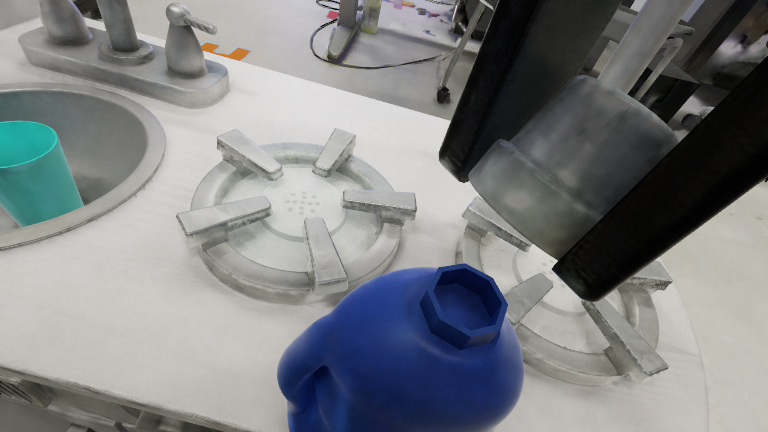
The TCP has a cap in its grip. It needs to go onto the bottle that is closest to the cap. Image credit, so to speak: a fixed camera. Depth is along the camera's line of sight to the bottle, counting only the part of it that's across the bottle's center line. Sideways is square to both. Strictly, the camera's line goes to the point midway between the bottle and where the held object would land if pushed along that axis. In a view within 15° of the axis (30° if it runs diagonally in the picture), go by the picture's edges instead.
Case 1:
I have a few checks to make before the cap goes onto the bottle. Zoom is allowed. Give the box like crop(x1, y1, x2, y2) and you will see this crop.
crop(320, 50, 660, 390)
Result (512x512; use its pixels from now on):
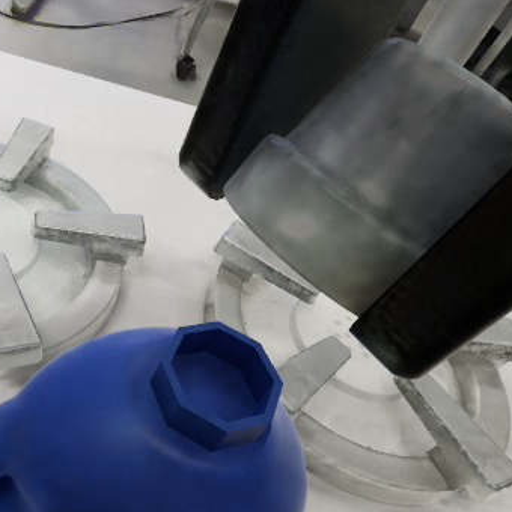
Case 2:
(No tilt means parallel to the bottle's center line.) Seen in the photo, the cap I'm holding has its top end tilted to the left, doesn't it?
No
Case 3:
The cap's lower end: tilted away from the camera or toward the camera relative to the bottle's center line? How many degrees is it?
Toward, 26.4 deg
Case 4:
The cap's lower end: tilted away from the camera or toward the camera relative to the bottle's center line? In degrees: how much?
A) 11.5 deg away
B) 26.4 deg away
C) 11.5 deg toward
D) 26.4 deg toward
D
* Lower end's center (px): [301, 253]
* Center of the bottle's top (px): [223, 371]
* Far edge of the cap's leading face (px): [305, 237]
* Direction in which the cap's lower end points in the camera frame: [-0.55, 0.74, 0.39]
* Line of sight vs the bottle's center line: 39.6 deg
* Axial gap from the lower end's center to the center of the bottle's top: 27 mm
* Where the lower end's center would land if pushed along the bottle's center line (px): [220, 369]
